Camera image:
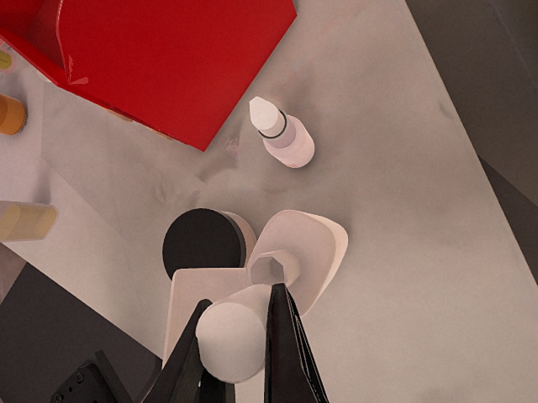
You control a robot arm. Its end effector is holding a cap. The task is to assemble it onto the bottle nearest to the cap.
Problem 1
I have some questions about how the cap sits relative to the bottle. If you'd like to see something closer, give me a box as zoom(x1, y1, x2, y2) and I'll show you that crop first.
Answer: zoom(180, 213, 370, 403)
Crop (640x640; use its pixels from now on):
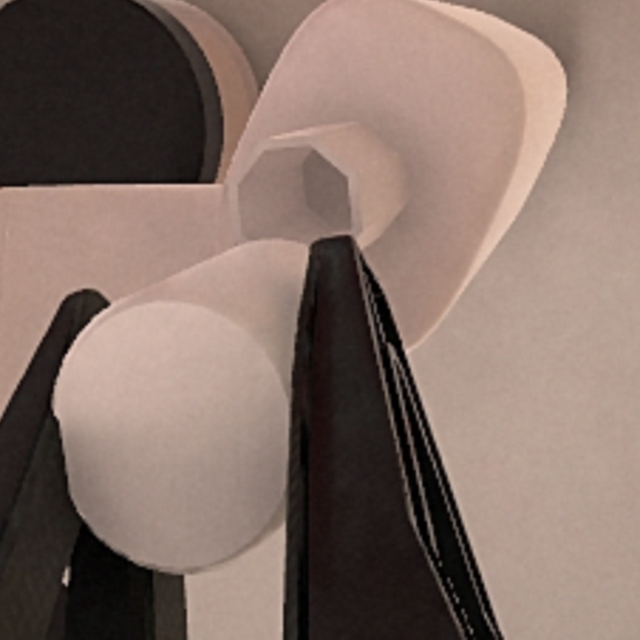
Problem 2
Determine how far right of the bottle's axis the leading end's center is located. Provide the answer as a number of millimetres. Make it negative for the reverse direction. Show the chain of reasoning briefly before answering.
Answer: Leading end at [275, 348], bottle at [293, 206]
Gap along the axis ≈ 20.3 mm
Pushed straight on, it lands at [321, 310]
Its miss has a component of 27.8 px right
Scale that way ≈ 6.82 px/mm
Offset = 27.8 / 6.82 = 4.1 mm
Answer: 4.1
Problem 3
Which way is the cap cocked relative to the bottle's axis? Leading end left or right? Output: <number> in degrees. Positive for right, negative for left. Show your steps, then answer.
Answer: Leading end at [275, 348]
30 mm back along its center line: [193, 414]
If it were straight, that would be at [177, 429]
The difference has a component of 15.5 px right
At about 9.71 px/mm, that's 15.5 / 9.71 = 1.6 mm
Its rear end leans asin(1.6 / 30) = 3° that way, so its leading end points left
Answer: -3
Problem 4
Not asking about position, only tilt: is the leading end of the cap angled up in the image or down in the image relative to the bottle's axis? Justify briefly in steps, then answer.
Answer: Leading end at [275, 348]
30 mm back along its center line: [193, 414]
If it were straight, that would be at [177, 429]
The difference has a component of 16.6 px up in the image
At about 10.75 px/mm, that's 16.6 / 10.75 = 1.5 mm
Its rear end leans asin(1.5 / 30) = 3° that way, so its leading end points down in the image
Answer: Down
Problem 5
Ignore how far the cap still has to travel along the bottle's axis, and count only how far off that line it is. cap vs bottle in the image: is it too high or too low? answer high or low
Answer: low
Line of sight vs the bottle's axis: 19°
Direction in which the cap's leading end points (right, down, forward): [0.24, 0.13, 0.96]
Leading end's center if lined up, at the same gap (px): [244, 229]
